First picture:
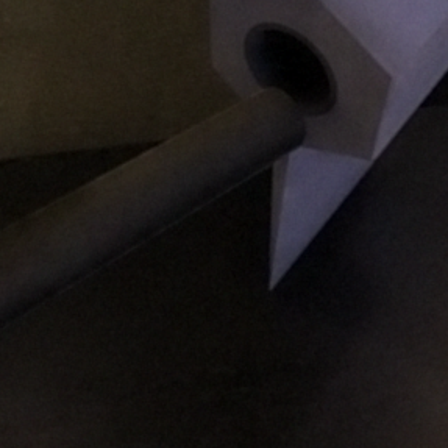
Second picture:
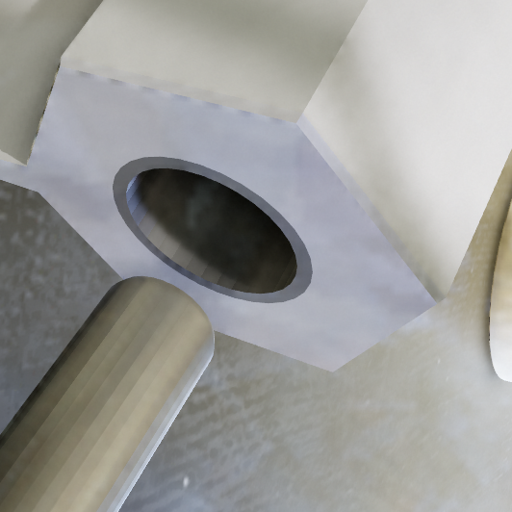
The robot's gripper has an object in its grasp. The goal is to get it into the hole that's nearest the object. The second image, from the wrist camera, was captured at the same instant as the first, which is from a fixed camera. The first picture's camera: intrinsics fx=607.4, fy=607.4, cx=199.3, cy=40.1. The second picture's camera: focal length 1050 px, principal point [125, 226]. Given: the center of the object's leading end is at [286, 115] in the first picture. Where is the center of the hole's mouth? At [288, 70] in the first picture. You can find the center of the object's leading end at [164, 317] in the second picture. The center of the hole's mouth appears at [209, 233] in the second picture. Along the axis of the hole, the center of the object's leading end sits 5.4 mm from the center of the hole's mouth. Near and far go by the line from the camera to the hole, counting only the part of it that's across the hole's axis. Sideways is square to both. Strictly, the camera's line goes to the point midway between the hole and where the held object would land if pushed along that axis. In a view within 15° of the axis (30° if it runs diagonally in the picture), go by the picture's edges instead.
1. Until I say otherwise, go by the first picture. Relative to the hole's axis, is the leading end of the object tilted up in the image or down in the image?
down
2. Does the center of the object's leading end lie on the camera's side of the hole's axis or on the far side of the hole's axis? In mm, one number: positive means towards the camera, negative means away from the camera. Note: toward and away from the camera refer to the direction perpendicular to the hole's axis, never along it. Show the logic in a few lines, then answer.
The first picture: leading end at [286, 115], hole at [288, 70]
The second picture: leading end at [164, 317], hole at [209, 233]
Let g be the gap along the axis, d the offset away from the first picture's camera, and s the offset downward in the first picture
s ≈ 3.9 mm
In the first picture it looks 4.2 mm out along the axis: 0.81 g + 0.59 d - 0.02 s = 4.2
In the second picture it looks 0.3 mm across the axis (right is positive): -1.0 d + 0.02 s = 0.3
Solving: g = 5.4 mm, d = -0.2 mm
Answer: +0.2
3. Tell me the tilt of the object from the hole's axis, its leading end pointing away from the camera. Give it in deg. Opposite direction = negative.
-3
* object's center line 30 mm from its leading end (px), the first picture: [75, 236]
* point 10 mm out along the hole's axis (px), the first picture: [241, 115]
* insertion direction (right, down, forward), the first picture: [0.66, -0.53, 0.53]
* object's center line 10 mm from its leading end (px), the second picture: [94, 420]
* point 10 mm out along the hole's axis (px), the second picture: [140, 350]
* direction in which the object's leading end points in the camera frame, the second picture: [0.47, -0.61, 0.64]
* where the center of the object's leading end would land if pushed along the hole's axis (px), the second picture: [199, 258]
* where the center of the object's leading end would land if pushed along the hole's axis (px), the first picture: [310, 91]
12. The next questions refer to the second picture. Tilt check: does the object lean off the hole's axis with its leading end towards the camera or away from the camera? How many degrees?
away, 13°
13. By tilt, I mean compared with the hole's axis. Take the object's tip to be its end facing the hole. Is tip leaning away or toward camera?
away
